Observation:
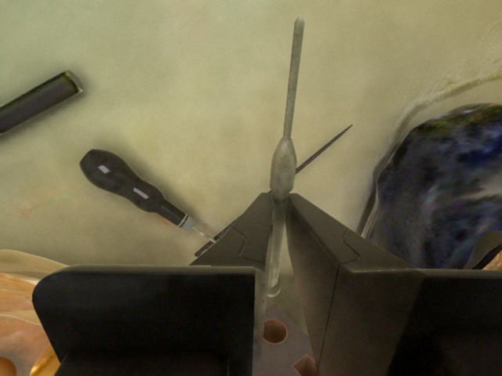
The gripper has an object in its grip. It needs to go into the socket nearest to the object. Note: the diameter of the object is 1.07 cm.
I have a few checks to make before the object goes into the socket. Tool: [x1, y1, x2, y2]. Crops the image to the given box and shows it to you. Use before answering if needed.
[150, 200, 320, 370]
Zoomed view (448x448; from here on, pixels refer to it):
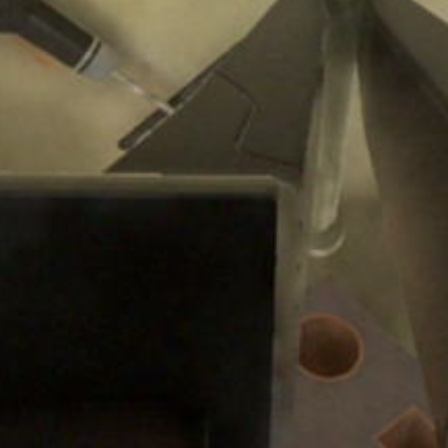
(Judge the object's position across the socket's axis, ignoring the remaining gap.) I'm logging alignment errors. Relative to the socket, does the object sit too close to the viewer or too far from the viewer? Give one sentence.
It sits too far from the viewer.
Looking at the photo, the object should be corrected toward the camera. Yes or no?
Yes
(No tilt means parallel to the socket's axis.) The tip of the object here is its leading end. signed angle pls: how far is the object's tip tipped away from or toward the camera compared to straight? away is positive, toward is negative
+15.6°
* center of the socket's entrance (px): x=325, y=346
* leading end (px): x=315, y=236
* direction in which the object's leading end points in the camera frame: [-0.01, 0.76, 0.65]
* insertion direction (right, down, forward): [-0.05, 0.90, 0.43]
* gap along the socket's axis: 0.028 m
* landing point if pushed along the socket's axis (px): x=304, y=335
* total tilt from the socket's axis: 15.6°
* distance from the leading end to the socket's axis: 0.005 m
